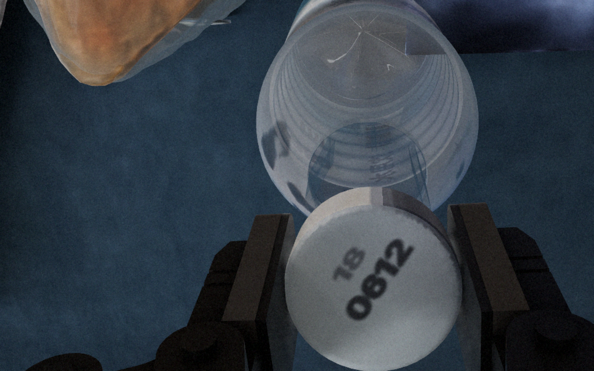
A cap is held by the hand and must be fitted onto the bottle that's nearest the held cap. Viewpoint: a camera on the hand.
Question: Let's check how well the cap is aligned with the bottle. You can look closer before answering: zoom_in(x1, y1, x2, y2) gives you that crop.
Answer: zoom_in(230, 71, 530, 371)
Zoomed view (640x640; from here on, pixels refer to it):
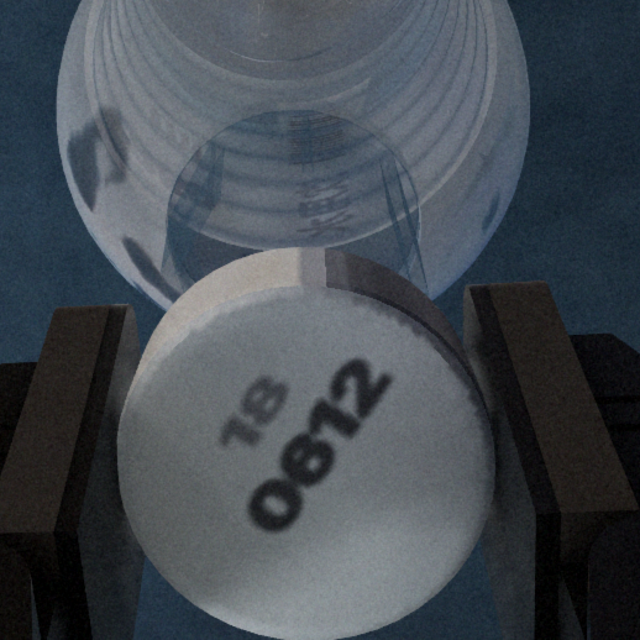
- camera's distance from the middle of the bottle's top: 13.5 cm
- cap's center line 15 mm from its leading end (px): (303,467)
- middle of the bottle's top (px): (294,285)
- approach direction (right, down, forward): [0.08, -0.44, 0.90]

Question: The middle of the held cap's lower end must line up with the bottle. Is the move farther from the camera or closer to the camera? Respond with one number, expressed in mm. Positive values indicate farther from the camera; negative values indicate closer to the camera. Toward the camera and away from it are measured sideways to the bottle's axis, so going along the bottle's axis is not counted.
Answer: -7.4
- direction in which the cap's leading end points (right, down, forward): [0.11, -0.21, 0.97]
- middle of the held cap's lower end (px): (303,407)
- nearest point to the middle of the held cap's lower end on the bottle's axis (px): (296,336)
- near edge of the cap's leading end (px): (298,243)
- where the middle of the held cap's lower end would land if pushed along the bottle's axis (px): (301,353)
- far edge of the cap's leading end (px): (307,564)

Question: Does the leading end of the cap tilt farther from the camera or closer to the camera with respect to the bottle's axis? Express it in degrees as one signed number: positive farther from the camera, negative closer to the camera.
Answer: 14

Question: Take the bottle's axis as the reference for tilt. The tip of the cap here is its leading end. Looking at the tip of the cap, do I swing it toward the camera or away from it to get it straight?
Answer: Toward

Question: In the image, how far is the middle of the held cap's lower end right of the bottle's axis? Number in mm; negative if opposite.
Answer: 0.5
